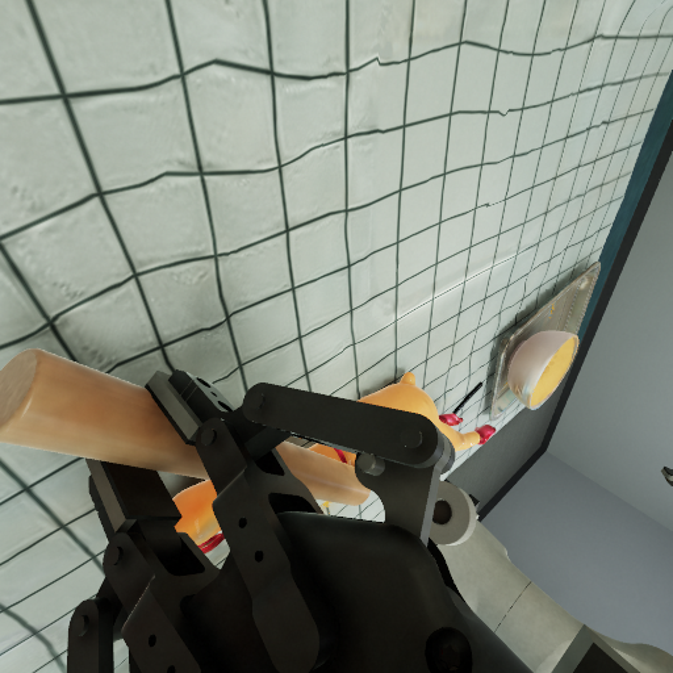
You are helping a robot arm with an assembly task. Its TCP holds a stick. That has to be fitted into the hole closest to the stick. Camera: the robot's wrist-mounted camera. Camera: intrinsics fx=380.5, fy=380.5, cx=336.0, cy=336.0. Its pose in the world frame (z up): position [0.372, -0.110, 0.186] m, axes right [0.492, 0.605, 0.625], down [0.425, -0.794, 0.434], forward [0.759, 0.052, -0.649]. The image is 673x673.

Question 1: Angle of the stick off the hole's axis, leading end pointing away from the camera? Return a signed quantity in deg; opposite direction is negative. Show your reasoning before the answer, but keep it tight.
If it were straight, the stick would be seen about 28° from end-on
It's seen about 25° from end-on
Its rear end leans 28 - 25 = 3° towards the camera, so its leading end points away from the camera
Answer: 3
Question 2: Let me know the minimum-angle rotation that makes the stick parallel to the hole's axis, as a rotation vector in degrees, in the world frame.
[0, -2, 1]
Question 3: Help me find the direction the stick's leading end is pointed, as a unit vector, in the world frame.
[1.00, -0.02, -0.04]
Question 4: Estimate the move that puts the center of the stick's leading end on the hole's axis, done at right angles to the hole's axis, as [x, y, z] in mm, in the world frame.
[0.0, -2.4, -1.2]
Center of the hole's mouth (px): (439, 511)
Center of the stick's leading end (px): (355, 486)
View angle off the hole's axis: 16 degrees
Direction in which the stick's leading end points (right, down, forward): [0.45, 0.42, 0.78]
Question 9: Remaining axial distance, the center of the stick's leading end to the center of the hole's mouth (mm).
Can't tell exactly from this far: probably 201 to 256 mm. A closer look would help.
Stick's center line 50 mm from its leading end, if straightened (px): (321, 477)
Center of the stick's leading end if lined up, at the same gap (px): (352, 488)
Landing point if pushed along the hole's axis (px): (441, 510)
